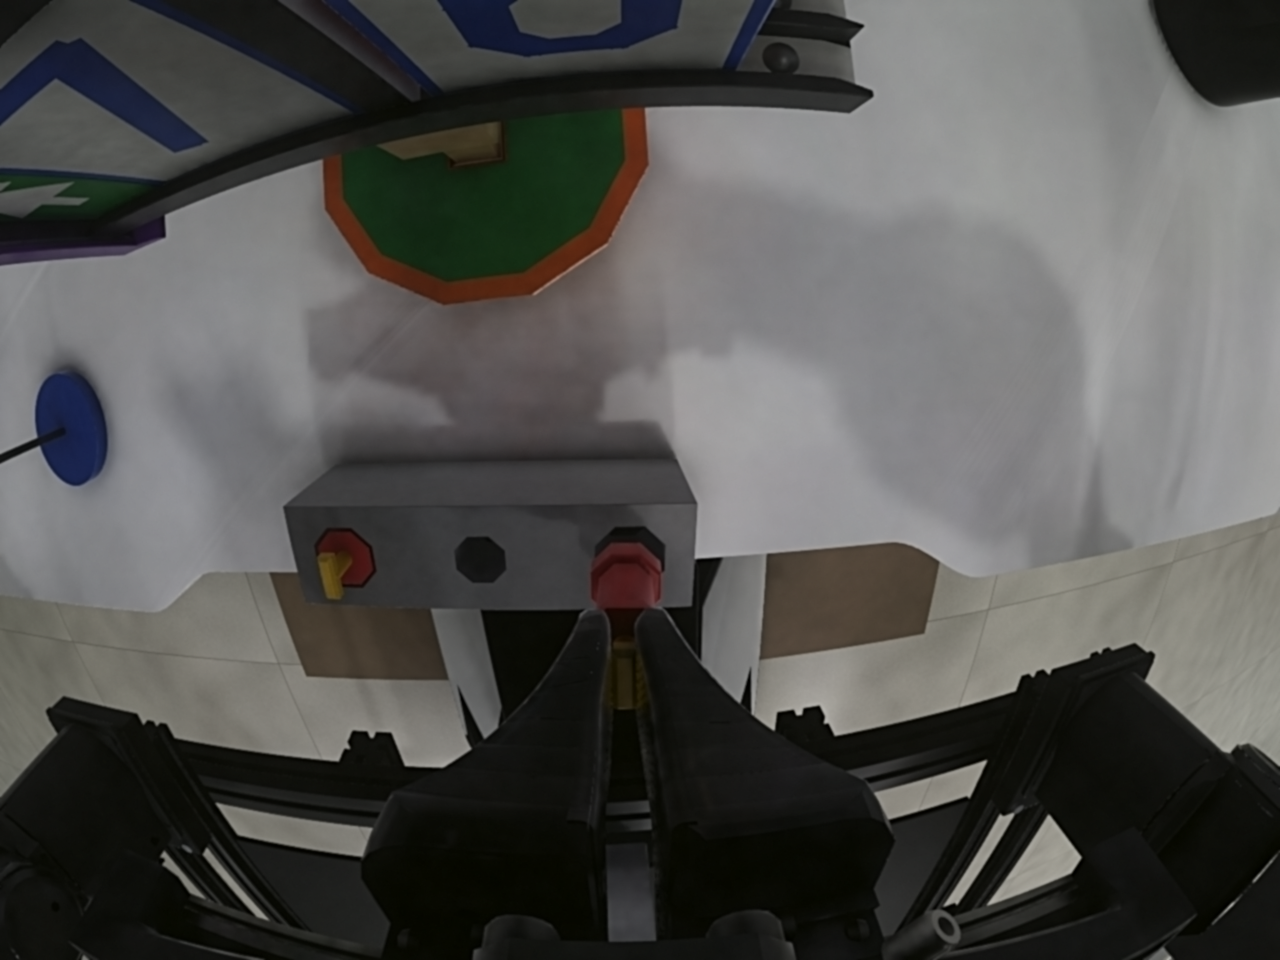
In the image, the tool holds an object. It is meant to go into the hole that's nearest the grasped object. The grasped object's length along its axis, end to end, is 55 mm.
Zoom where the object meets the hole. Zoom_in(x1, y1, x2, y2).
zoom_in(460, 510, 760, 810)
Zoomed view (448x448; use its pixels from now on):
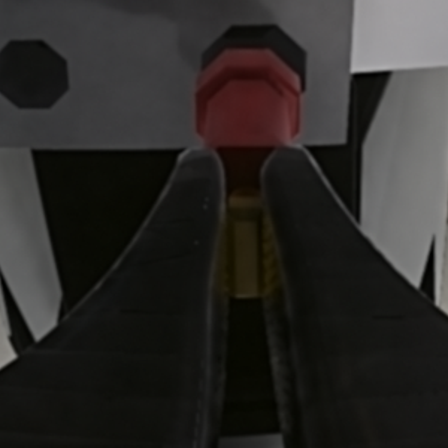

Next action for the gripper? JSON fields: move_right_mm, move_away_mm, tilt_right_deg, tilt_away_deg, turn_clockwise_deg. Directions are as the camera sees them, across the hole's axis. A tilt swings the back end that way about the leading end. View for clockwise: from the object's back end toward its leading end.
{"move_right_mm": 1.7, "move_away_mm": 2.2, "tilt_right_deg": 3, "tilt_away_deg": 5, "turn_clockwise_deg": 0}

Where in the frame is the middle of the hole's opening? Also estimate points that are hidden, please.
(253, 72)

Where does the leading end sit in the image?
(247, 94)

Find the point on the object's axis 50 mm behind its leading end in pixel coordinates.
(246, 240)

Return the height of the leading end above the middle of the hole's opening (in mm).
12.6 mm

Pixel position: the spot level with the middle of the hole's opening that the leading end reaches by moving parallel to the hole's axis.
(244, 64)

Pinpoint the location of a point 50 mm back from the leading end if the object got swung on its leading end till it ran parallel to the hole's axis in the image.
(267, 264)
